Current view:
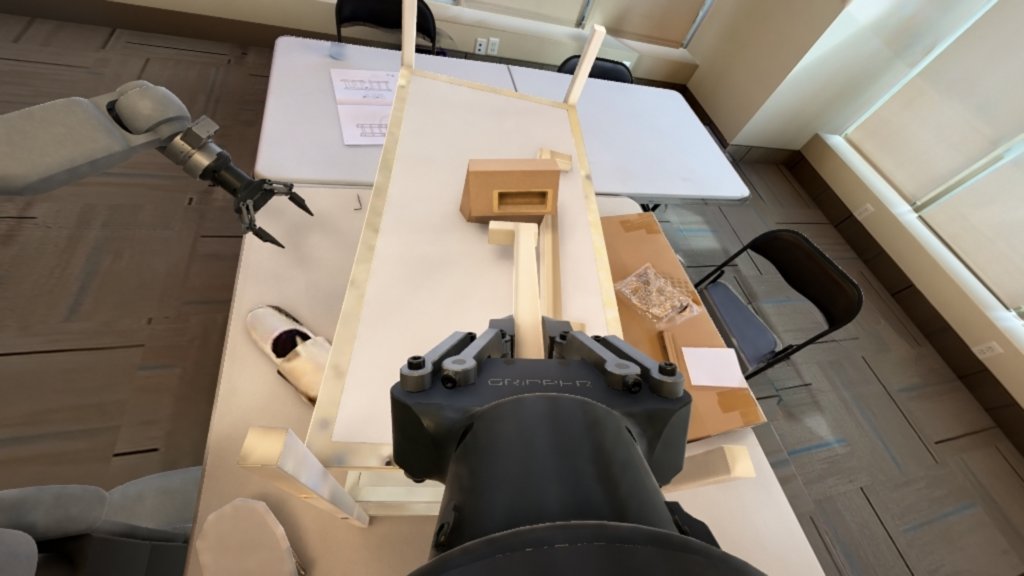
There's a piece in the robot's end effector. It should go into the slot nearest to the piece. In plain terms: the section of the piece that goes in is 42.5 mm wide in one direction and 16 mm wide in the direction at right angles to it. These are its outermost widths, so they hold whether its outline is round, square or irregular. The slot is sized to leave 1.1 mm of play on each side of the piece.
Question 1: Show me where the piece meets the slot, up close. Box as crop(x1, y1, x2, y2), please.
crop(410, 110, 640, 340)
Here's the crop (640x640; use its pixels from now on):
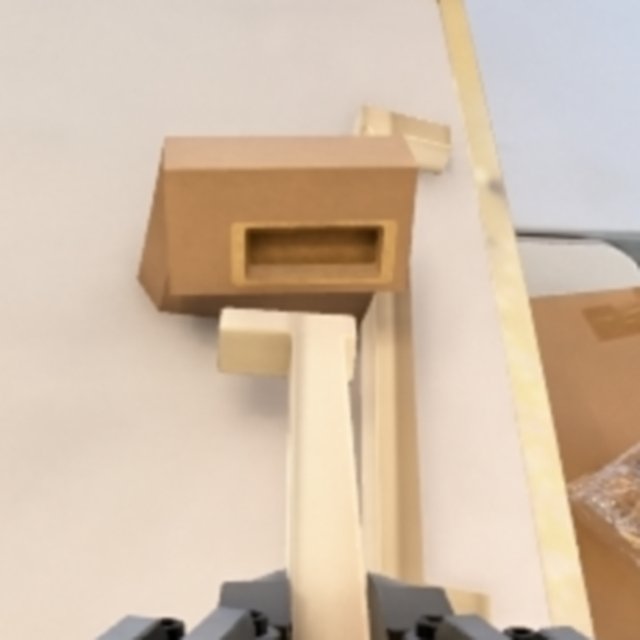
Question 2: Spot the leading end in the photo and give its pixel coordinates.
[286, 333]
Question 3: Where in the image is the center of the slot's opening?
[313, 253]
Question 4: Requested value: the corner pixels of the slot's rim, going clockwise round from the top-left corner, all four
[244, 227], [384, 225], [380, 278], [244, 280]
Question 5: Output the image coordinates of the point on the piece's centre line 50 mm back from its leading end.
[285, 406]
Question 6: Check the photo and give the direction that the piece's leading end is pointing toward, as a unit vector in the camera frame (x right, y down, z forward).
[0.01, -0.54, 0.84]
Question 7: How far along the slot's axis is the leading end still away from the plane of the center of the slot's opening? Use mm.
14.7 mm
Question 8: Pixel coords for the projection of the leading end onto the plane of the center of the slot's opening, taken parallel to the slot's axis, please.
[283, 313]
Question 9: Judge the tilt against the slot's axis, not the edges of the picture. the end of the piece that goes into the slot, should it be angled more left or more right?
left
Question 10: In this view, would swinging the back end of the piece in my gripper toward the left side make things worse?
Yes
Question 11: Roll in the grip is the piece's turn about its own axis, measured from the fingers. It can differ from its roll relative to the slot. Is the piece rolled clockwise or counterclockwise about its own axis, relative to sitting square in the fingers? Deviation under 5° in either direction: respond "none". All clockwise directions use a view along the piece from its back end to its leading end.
none
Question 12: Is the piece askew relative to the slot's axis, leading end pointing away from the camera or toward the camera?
Away
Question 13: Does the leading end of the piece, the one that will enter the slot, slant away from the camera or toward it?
away
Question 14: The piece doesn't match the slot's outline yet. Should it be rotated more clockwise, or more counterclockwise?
It should be rotated more counterclockwise.
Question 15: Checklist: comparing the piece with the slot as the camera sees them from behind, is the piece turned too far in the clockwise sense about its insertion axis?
Yes
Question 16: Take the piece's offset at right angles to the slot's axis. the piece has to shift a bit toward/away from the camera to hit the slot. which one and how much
toward, 18.9 mm
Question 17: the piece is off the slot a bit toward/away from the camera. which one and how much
away, 18.9 mm
